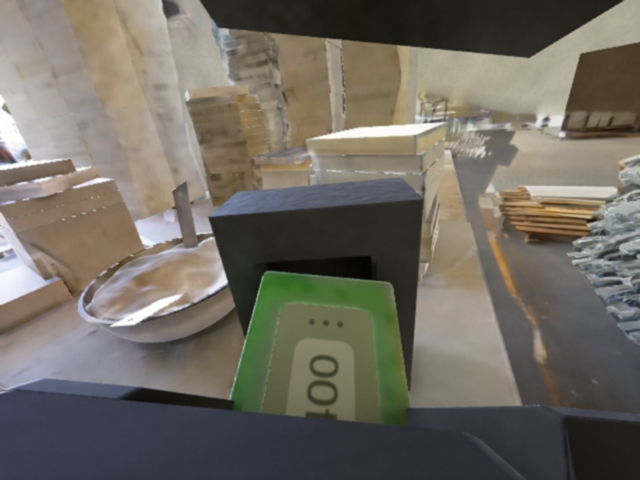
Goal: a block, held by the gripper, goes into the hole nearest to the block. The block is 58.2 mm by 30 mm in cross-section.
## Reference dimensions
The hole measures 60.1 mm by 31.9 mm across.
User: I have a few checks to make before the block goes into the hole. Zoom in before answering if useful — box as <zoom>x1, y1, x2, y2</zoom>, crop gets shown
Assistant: <zoom>220, 210, 450, 440</zoom>
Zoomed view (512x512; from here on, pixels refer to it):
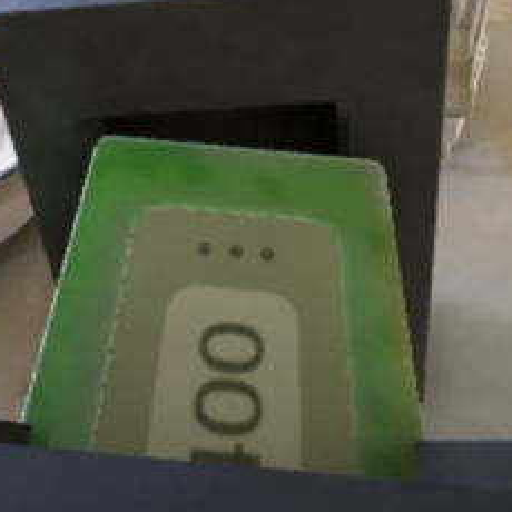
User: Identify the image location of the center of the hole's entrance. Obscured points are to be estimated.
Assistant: [215, 170]
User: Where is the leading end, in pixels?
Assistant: [235, 185]
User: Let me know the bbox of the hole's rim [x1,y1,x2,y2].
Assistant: [72, 100, 349, 231]
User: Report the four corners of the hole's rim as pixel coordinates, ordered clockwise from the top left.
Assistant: [72, 118], [348, 100], [349, 218], [99, 231]
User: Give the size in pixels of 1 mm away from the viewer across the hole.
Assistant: 3.6
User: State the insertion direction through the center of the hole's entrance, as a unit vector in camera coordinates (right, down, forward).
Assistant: [0.04, -0.44, 0.90]
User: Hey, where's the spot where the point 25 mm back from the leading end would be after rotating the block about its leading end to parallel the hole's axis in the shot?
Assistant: [232, 270]
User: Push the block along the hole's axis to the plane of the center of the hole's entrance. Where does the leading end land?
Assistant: [236, 171]
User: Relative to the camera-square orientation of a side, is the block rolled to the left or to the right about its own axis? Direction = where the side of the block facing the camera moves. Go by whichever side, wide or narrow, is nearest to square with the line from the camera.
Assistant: right
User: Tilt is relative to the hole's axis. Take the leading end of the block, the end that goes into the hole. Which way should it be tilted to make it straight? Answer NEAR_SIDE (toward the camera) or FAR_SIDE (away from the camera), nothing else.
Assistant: FAR_SIDE
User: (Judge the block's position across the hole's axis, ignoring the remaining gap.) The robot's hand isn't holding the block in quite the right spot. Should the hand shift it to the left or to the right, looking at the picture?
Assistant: It should shift it to the left.
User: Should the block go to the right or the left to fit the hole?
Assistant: It should go to the left.
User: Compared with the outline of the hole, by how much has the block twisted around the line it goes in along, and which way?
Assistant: Clockwise, 10°.
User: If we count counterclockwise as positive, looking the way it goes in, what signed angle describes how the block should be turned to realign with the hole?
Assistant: 10°
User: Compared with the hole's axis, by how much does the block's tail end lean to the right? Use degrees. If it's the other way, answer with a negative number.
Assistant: -1
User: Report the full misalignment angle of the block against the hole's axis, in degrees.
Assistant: 20
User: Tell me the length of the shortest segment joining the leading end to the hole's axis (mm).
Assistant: 4.7
